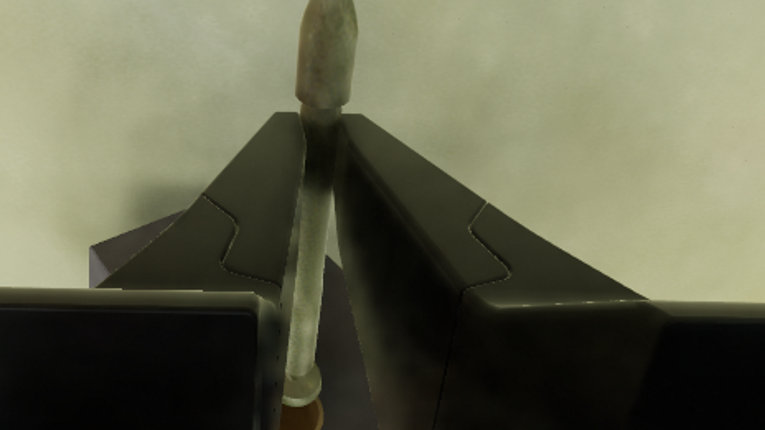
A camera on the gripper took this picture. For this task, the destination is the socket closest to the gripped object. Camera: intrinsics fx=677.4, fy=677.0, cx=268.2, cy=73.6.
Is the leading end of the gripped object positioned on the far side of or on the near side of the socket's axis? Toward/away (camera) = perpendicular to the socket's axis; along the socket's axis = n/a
Far side
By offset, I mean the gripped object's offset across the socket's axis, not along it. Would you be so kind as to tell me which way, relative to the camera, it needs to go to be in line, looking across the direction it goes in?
Toward the camera
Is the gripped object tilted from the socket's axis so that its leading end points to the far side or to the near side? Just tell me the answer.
Far side
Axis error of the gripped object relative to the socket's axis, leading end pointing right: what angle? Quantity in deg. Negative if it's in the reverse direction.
5
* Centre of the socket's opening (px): (287, 410)
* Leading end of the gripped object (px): (294, 387)
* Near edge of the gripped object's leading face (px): (288, 410)
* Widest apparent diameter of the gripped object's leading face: 51 px
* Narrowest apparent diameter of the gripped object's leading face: 45 px
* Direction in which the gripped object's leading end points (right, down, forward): [-0.04, 0.86, 0.51]
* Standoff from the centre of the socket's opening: 1.2 mm
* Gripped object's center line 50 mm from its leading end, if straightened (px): (338, 194)
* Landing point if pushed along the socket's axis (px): (293, 391)
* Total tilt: 5°
